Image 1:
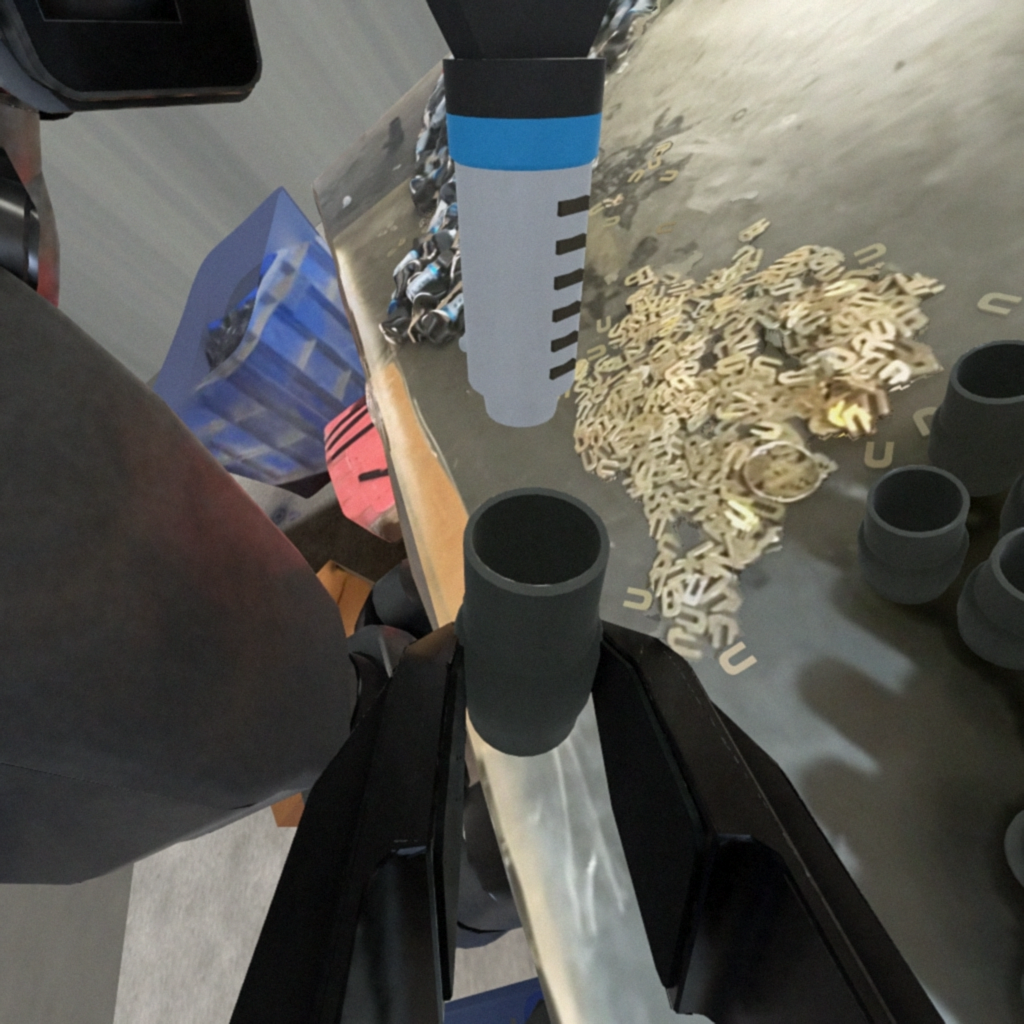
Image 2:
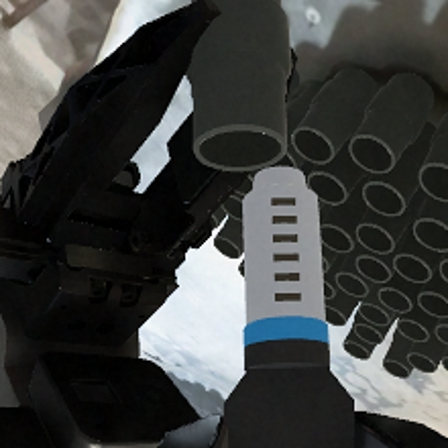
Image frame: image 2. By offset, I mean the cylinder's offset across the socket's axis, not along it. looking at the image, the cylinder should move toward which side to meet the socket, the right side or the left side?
the left side
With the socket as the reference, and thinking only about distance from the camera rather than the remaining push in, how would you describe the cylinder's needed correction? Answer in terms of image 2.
Further from the camera
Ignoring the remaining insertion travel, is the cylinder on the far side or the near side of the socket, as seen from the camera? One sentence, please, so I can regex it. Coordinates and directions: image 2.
It is on the near side.
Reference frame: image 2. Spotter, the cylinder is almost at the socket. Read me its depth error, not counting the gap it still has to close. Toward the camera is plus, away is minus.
+11 mm
